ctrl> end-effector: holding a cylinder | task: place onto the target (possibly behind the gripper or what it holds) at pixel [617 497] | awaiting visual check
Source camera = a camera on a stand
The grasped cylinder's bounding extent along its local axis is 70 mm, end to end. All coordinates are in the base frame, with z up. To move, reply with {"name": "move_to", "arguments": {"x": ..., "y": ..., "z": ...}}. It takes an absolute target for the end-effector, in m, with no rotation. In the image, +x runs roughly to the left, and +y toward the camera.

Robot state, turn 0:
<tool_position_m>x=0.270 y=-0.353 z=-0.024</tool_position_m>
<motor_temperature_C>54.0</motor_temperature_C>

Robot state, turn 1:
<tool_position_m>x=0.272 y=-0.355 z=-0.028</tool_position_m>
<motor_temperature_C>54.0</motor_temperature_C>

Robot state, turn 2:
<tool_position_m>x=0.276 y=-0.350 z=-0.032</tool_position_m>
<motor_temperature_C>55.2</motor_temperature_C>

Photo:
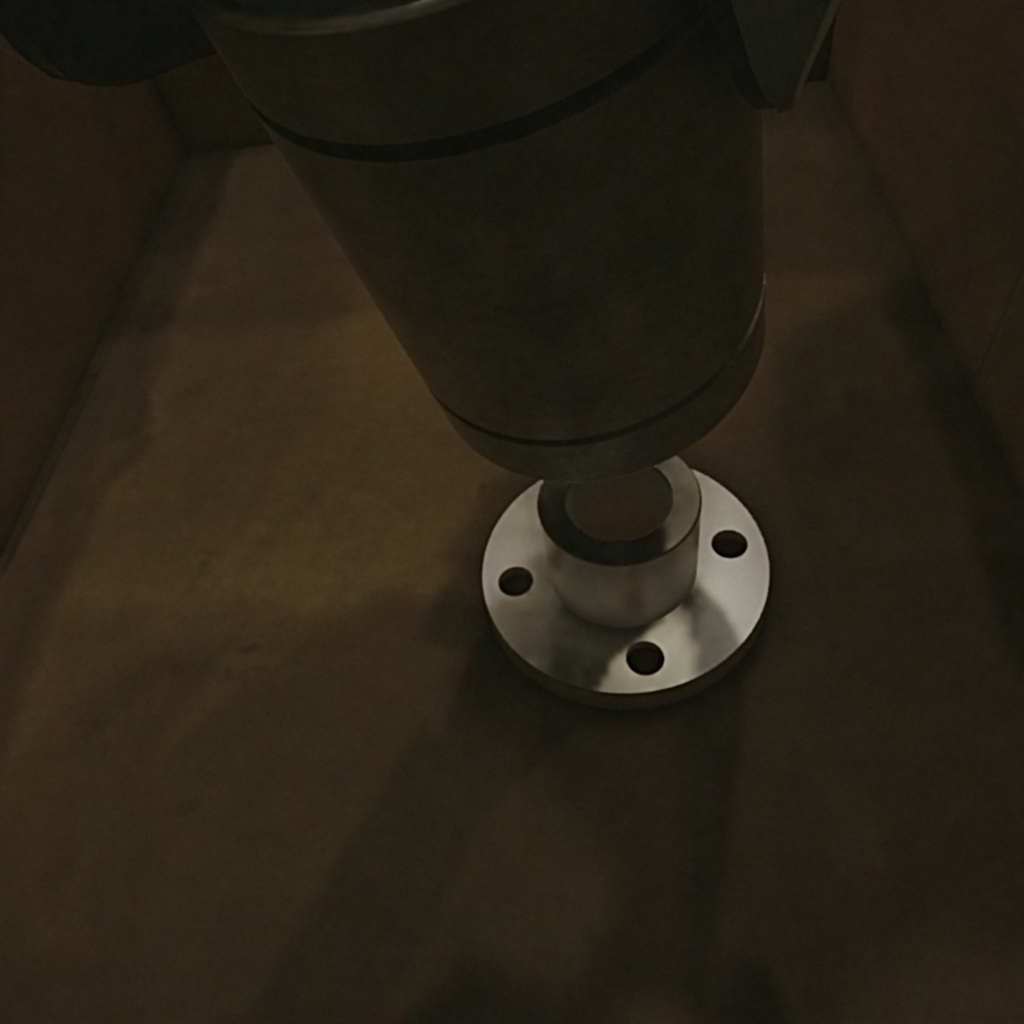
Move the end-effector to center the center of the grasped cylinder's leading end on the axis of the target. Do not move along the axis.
{"name": "move_to", "arguments": {"x": 0.275, "y": -0.340, "z": -0.032}}
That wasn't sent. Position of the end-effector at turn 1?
x=0.272 y=-0.355 z=-0.028
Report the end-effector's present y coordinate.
-0.350 m
